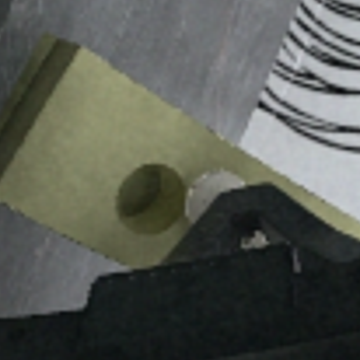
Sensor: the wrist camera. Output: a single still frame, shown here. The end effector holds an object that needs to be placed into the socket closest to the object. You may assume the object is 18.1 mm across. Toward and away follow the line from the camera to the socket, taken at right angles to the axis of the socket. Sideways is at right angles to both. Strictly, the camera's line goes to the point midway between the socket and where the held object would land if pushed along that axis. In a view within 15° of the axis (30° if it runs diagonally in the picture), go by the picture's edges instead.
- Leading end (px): (212, 198)
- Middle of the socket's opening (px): (151, 200)
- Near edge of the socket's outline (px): (122, 181)
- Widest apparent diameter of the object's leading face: 64 px
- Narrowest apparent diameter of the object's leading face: 51 px
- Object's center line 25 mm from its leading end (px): (260, 233)
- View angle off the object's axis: 37°
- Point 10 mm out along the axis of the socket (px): (167, 210)
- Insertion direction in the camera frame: [-0.49, -0.04, 0.87]
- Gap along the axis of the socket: 0.64 cm
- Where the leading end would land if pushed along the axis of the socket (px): (201, 192)

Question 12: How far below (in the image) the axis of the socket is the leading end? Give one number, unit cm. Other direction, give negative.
-0.93

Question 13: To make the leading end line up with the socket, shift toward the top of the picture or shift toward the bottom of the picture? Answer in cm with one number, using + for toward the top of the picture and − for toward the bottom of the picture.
-0.93

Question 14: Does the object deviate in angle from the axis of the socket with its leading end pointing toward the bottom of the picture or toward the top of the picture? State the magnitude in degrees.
Up, 4°

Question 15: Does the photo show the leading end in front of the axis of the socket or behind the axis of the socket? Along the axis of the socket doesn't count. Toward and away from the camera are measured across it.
Behind

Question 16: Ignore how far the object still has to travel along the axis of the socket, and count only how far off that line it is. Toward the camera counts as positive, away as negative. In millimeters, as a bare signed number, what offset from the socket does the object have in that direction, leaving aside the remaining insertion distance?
-12.3

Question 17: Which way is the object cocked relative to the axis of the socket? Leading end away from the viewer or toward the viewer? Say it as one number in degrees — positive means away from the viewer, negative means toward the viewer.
-3
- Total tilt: 5°
